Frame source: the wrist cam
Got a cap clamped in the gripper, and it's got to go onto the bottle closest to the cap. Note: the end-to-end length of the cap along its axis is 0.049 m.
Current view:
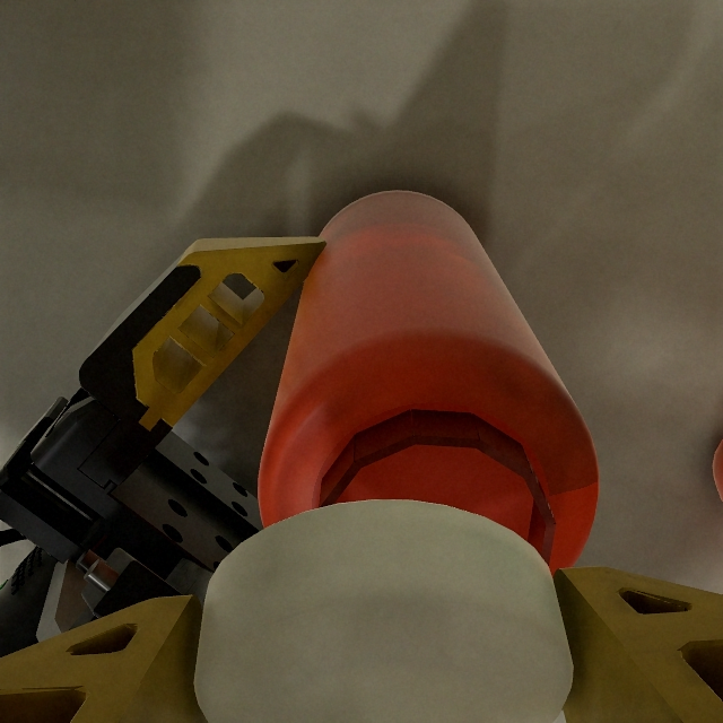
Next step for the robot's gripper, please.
Tilt the cap's tail end 21° toward the viewer, pivoting on its leading end. Move the cap 7.6 mm to the right and 6.2 mm away from the viewer. Then slide it straight on.
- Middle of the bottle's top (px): (434, 542)
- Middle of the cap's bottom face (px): (380, 604)
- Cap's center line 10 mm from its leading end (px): (383, 684)
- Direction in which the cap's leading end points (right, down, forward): [-0.02, -0.66, 0.75]
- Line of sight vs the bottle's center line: 33°
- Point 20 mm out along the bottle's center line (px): (446, 633)
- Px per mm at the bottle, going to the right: 7.0
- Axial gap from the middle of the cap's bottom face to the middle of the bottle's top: 21.8 mm
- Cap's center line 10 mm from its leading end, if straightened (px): (381, 662)
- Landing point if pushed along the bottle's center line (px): (378, 508)
